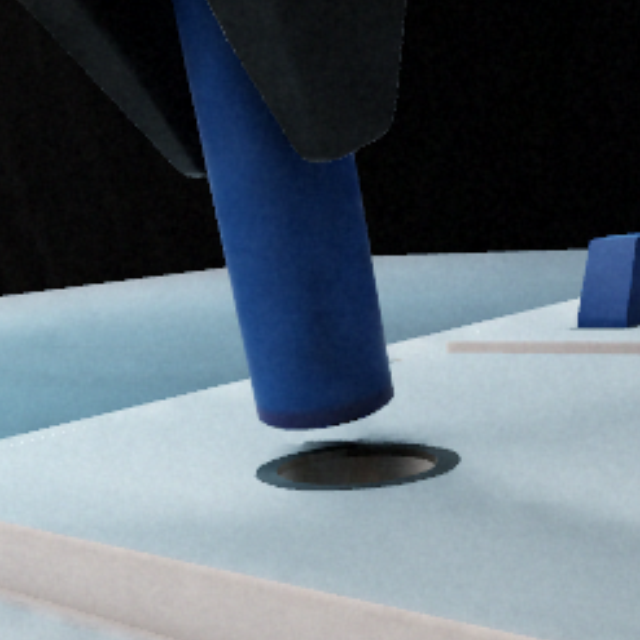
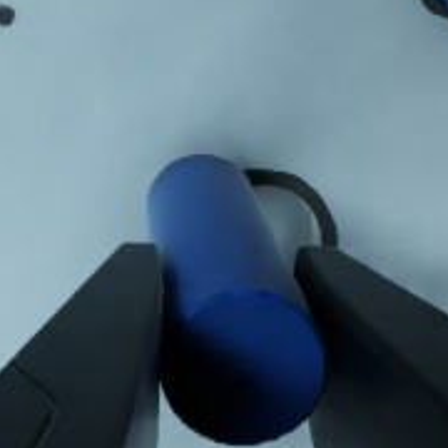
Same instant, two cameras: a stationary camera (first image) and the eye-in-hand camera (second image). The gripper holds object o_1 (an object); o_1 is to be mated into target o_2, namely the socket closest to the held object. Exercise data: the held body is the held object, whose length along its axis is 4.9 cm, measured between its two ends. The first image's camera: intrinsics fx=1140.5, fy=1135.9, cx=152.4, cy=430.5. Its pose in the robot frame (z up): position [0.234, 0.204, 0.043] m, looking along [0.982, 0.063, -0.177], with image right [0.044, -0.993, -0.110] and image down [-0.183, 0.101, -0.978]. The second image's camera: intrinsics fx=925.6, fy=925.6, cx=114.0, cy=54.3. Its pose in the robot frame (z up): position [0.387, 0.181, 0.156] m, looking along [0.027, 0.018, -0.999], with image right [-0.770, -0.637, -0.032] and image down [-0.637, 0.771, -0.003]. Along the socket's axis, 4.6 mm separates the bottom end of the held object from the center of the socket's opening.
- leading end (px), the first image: (325, 407)
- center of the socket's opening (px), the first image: (356, 465)
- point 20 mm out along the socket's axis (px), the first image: (341, 279)
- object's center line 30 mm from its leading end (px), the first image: (278, 151)
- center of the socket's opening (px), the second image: (264, 241)
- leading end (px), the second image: (200, 206)
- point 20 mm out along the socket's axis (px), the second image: (285, 272)
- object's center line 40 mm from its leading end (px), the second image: (233, 326)
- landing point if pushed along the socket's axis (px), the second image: (198, 201)
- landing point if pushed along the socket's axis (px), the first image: (329, 445)

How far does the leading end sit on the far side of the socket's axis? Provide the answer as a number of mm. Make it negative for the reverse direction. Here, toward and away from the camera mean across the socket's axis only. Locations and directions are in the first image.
11

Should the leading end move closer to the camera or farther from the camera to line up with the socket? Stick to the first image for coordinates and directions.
closer

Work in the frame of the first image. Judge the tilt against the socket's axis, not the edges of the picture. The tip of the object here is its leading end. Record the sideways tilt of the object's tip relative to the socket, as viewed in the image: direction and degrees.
Right, 5°

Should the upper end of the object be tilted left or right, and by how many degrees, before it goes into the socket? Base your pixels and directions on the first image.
Right, 5 degrees

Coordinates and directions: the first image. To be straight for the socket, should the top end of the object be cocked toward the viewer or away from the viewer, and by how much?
Away from the viewer, 7°

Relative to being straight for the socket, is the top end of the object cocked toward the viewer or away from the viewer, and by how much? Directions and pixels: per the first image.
Toward the viewer, 7°
